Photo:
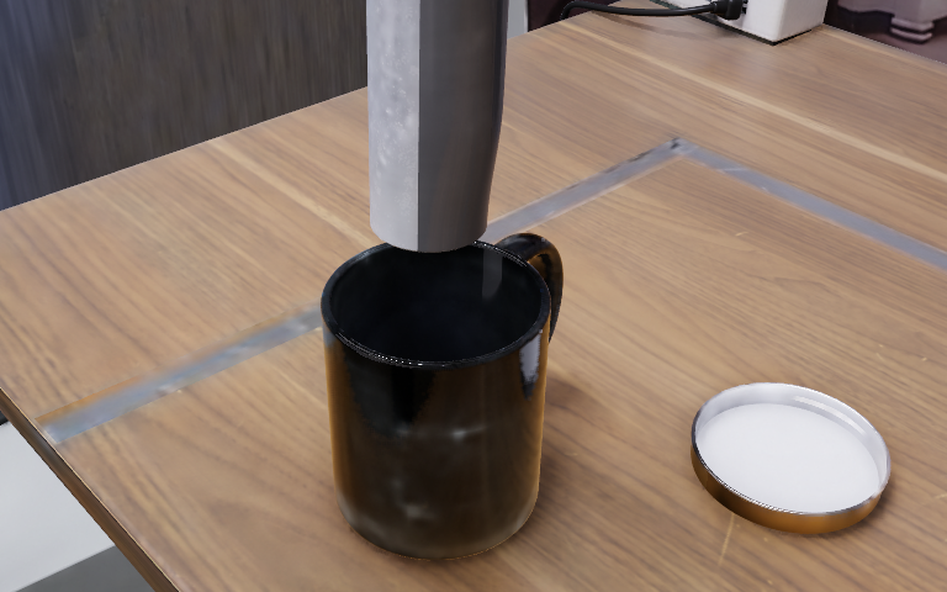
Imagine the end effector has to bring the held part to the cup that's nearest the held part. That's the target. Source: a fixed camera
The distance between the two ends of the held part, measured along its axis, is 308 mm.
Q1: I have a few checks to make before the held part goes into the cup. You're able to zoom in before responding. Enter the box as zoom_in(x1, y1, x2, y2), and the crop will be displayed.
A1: zoom_in(180, 0, 640, 460)
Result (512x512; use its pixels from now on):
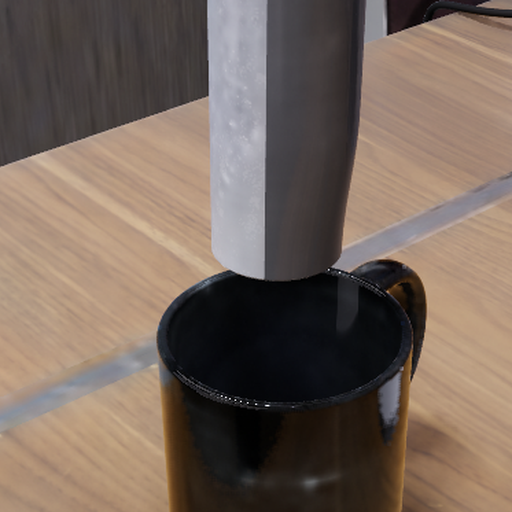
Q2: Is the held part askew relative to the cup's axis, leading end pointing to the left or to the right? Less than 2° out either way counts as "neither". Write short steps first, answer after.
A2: Leading end at (276, 249)
50 mm back along its center line: (279, 117)
If it were straight, that would be at (276, 119)
The difference has a component of 3.6 px to the right
At about 3.04 px/mm, that's 3.6 / 3.04 = 1.2 mm
Its back end leans asin(1.2 / 50) = 1° that way, so its leading end points to the left
So: neither
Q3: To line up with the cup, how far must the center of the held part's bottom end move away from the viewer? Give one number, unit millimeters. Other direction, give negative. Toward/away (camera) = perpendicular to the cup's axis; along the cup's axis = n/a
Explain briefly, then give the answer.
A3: Leading end at (276, 249), cup at (285, 328)
Gap along the axis ≈ 27.3 mm
Pushed straight in, it lands at (277, 314)
Its miss has a component of 14.2 px away from the viewer
Scale that way ≈ 1.57 px/mm
Offset = 14.2 / 1.57 = 9.0 mm
So: -9.0
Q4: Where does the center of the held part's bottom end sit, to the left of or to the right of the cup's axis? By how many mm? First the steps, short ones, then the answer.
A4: Leading end at (276, 249), cup at (285, 328)
Gap along the axis ≈ 27.3 mm
Pushed straight in, it lands at (277, 314)
Its miss has a component of 7.7 px to the left
Scale that way ≈ 2.77 px/mm
Offset = 7.7 / 2.77 = 2.8 mm
So: Left, 2.8 mm
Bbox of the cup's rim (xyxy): [166, 265, 402, 400]
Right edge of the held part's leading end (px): (341, 250)
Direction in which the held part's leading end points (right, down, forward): [-0.04, 0.84, 0.55]
